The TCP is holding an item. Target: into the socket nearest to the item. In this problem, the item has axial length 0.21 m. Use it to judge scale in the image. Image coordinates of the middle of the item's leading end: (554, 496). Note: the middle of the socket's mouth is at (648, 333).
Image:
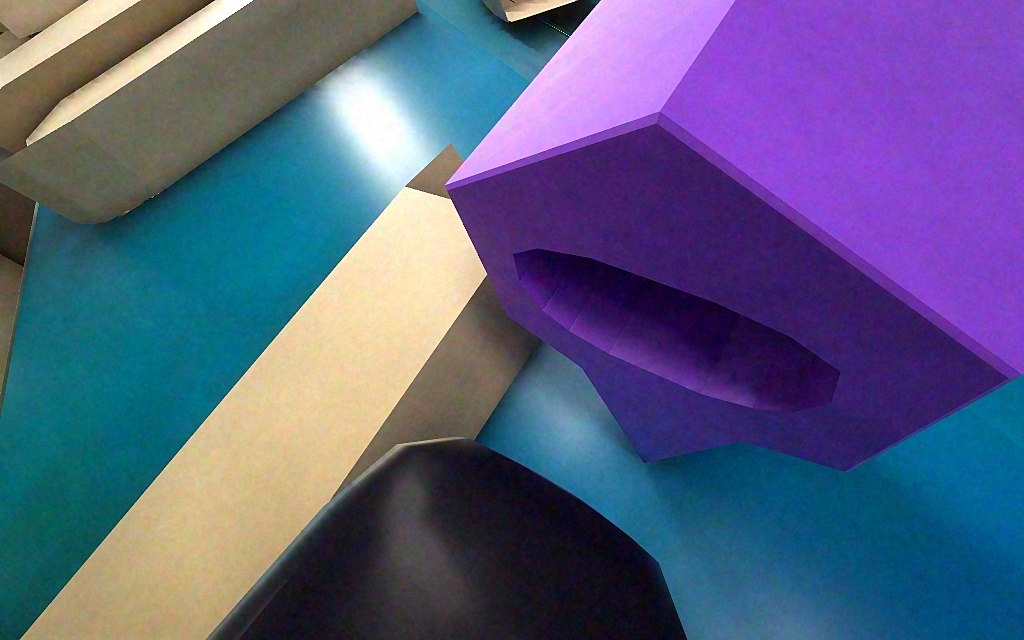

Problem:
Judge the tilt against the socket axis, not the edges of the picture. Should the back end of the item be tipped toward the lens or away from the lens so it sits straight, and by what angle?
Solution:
Away from the lens, 13.6°
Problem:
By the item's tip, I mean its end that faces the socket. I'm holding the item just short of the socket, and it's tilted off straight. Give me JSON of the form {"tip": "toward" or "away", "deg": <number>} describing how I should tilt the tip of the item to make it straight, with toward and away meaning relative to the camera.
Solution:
{"tip": "toward", "deg": 13.6}
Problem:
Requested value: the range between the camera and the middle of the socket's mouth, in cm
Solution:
8.2 cm
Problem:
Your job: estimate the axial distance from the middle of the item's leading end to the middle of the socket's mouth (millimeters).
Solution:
31
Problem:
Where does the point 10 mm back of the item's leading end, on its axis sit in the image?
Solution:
(517, 556)
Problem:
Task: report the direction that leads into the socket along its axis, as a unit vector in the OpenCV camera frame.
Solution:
[0.54, -0.78, 0.31]
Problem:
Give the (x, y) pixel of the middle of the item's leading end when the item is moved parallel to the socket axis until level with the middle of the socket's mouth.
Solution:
(646, 332)
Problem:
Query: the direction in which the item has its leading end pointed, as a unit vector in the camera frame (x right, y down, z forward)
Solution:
[0.57, -0.65, 0.51]
